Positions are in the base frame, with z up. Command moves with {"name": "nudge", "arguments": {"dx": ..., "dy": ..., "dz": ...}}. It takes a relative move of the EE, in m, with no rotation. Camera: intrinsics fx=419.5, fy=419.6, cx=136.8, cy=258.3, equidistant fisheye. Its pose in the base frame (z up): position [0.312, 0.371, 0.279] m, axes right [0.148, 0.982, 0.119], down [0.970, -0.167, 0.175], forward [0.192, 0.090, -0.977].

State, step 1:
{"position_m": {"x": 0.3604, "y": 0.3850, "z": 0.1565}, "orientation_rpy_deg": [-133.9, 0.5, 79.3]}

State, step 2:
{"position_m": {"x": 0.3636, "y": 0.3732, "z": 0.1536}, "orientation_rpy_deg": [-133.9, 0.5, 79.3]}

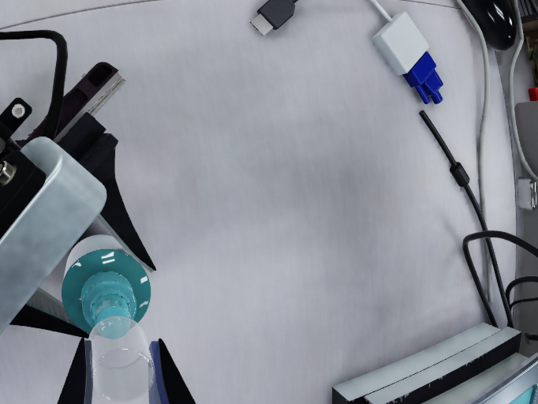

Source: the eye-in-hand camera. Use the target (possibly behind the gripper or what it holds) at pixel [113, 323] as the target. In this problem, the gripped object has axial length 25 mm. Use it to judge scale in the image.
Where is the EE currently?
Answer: {"x": 0.3636, "y": 0.3732, "z": 0.1536}
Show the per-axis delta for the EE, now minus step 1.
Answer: {"x": 0.0032, "y": -0.0118, "z": -0.0029}
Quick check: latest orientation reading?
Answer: [-133.9, 0.5, 79.3]
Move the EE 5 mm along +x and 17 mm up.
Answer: {"name": "nudge", "arguments": {"dx": 0.0050, "dy": 0.0000, "dz": 0.0170}}
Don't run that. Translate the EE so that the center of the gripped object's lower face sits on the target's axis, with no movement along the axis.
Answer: {"name": "nudge", "arguments": {"dx": 0.0004, "dy": 0.0001, "dz": 0.0000}}
